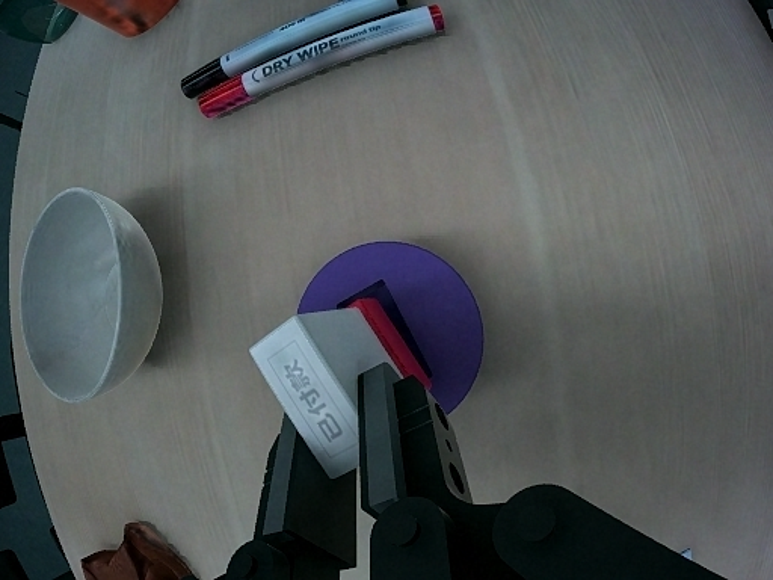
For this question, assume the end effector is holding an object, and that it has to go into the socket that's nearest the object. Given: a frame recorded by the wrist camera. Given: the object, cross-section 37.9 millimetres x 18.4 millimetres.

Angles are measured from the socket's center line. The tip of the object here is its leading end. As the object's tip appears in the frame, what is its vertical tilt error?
Tip tilted up

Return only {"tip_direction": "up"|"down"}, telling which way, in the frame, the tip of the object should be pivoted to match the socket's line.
{"tip_direction": "down"}

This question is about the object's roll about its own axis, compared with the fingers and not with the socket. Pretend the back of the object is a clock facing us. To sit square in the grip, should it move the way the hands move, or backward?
It should move the way the hands move, 6°.

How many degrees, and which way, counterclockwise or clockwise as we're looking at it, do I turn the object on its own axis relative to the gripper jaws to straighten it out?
6 degrees clockwise

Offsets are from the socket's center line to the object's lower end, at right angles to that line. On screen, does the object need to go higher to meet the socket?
Yes

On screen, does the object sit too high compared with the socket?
No

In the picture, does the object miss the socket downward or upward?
It misses downward in the picture.

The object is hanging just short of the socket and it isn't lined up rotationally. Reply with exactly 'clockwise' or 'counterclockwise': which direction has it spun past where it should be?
counterclockwise

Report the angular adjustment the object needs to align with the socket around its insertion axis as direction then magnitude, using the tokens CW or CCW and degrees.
CW 6
